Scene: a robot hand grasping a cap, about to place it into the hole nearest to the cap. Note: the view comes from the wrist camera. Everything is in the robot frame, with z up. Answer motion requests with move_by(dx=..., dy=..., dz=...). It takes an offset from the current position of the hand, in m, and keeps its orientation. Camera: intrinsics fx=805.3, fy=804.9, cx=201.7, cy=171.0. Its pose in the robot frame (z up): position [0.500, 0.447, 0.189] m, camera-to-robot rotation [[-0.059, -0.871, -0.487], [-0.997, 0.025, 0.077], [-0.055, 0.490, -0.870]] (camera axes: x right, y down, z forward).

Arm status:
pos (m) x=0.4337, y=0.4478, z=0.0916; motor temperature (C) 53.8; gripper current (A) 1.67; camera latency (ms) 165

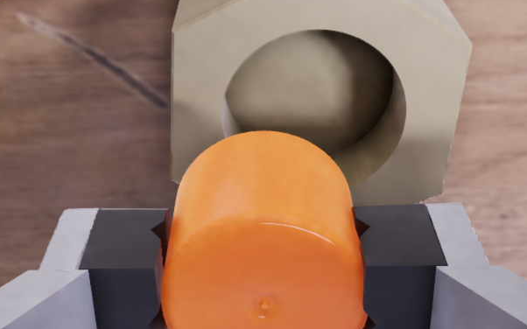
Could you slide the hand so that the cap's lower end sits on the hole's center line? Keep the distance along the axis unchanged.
move_by(dx=0.0032, dy=-0.0091, dz=0.0000)
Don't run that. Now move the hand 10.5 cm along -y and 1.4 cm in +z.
move_by(dx=0.0000, dy=-0.1050, dz=0.0140)
